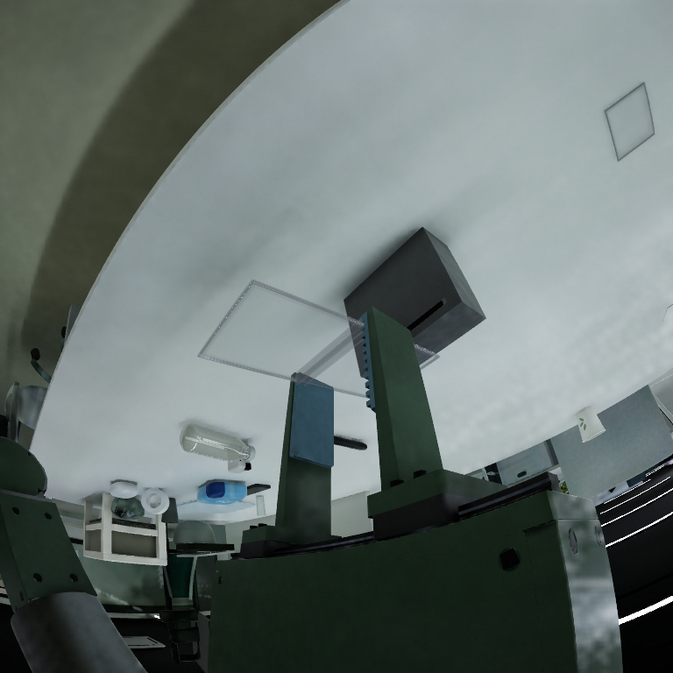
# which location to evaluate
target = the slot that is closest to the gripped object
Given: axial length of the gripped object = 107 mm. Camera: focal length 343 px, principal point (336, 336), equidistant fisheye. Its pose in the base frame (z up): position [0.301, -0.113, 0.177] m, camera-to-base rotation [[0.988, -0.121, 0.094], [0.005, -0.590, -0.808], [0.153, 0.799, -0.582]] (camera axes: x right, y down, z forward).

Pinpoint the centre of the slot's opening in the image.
(410, 328)
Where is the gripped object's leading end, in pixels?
(405, 379)
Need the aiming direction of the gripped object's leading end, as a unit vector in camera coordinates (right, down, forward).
[0.76, 0.26, 0.60]
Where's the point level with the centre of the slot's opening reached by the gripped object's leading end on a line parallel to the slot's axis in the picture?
(412, 381)
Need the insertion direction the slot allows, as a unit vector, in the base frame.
[0.78, -0.62, 0.00]
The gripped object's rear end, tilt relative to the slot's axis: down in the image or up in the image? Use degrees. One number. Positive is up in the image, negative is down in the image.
0
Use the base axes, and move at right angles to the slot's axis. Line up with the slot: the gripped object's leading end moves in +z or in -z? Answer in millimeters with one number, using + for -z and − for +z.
+32
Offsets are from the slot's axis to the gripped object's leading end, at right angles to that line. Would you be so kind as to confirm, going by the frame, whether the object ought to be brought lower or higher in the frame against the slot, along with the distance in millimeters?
Higher, 29 mm
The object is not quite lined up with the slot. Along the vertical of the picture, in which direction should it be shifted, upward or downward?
Upward
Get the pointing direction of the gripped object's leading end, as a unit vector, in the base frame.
[0.78, -0.63, -0.02]
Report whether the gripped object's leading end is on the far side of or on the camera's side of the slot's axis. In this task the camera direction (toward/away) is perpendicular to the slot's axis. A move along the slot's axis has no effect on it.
camera's side
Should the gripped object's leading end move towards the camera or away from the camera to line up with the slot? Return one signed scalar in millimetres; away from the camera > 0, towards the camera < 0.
+16
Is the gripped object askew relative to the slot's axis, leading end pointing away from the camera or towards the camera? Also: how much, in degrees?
away, 1°
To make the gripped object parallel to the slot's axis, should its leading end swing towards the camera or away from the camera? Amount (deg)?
towards, 1°
